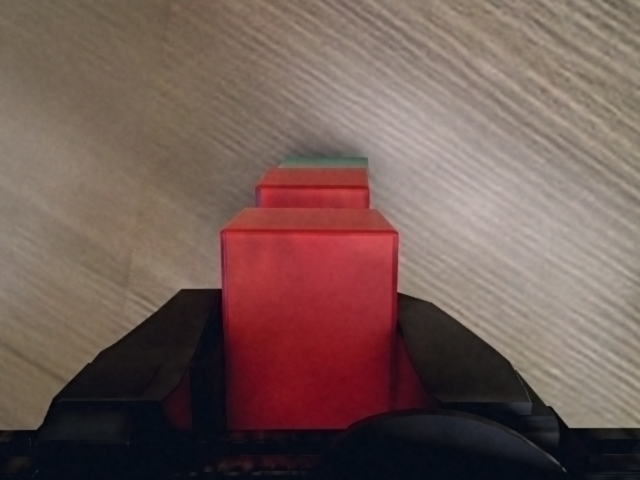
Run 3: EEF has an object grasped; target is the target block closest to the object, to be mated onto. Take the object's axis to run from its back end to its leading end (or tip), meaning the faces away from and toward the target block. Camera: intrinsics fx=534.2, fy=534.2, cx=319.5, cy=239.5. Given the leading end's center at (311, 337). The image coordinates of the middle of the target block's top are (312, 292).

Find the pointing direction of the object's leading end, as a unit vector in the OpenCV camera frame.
[-0.01, -0.18, 0.98]
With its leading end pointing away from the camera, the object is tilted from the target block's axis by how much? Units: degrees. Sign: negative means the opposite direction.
6
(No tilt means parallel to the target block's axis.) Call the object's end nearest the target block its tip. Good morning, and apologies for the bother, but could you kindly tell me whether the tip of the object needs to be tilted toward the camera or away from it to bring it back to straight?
Toward
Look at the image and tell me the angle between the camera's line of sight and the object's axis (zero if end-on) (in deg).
21°
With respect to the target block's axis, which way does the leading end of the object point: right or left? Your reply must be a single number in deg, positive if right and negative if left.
-3
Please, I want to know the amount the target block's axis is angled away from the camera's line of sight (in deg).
22°
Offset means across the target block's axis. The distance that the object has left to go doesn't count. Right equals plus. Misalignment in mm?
1.8 mm
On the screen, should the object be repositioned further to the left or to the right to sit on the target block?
It should be repositioned further to the left.
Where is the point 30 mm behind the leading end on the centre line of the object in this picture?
(309, 399)
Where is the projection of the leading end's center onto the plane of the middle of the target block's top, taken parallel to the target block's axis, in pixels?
(319, 292)
